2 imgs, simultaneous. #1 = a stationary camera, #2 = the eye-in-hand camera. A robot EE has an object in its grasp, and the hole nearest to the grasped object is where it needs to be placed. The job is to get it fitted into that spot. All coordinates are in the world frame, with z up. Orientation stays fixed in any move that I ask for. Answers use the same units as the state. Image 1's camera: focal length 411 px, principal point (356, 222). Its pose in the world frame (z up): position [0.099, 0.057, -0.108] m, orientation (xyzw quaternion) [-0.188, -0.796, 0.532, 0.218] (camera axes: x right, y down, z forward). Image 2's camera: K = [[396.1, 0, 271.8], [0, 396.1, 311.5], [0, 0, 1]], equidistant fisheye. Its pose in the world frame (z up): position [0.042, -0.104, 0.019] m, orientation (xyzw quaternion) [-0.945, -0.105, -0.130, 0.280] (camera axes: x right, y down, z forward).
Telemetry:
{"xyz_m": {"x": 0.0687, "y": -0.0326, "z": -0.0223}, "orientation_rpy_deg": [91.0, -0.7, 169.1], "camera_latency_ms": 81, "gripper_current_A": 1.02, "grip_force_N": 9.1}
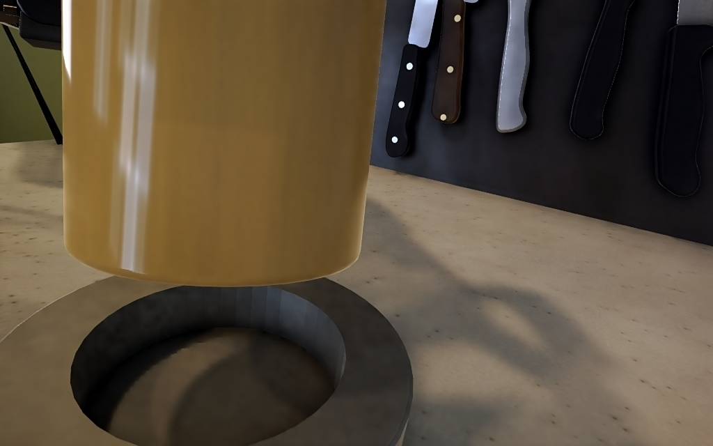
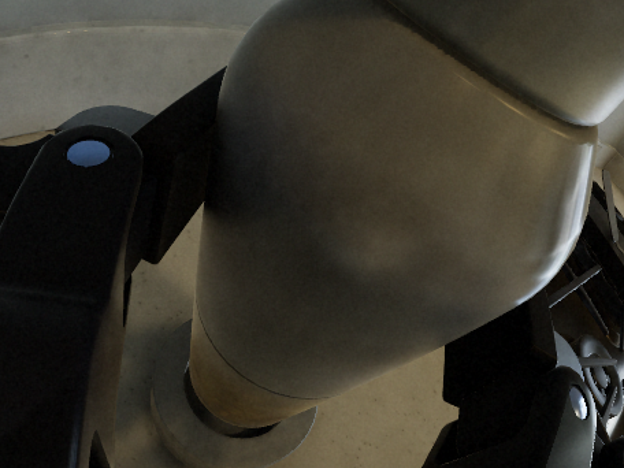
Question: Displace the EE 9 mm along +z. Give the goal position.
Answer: {"x": 0.0687, "y": -0.0326, "z": -0.0133}
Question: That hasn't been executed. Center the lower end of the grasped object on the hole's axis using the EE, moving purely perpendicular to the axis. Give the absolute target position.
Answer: {"x": 0.0691, "y": -0.0320, "z": -0.0223}
